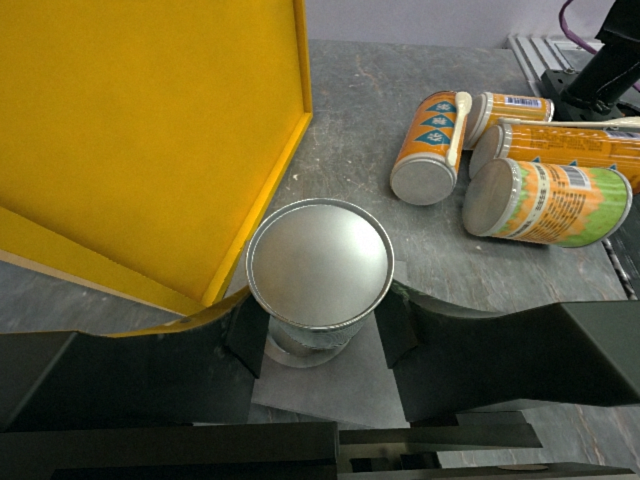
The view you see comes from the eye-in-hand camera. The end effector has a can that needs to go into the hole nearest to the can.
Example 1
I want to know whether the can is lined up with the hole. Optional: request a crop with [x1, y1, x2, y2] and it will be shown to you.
[220, 170, 450, 400]
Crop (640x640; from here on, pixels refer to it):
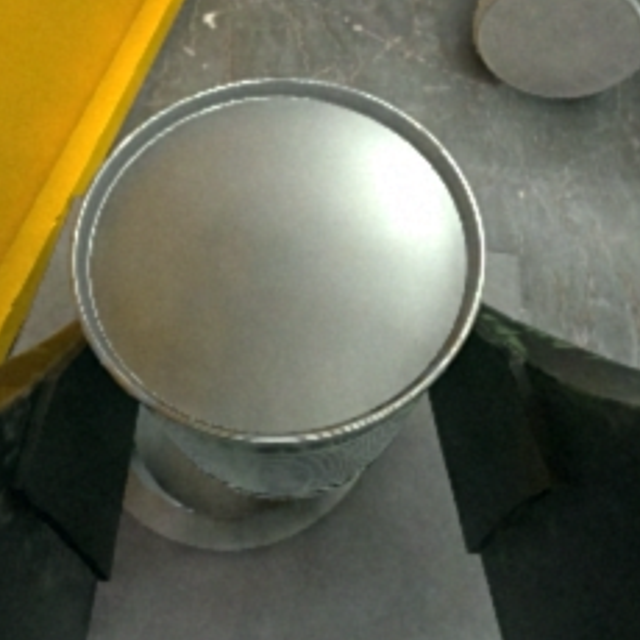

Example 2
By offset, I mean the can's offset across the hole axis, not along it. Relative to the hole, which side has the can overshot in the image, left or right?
Right

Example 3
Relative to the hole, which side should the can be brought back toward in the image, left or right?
Left

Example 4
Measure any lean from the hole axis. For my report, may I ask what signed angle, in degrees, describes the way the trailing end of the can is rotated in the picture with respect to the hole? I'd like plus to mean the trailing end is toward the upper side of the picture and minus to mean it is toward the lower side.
+2°
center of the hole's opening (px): [233, 374]
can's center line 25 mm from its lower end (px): [280, 317]
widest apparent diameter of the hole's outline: 260 px
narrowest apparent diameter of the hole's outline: 246 px
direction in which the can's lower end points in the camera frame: [0.02, 0.55, 0.83]
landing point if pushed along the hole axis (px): [284, 373]
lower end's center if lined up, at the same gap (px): [226, 356]
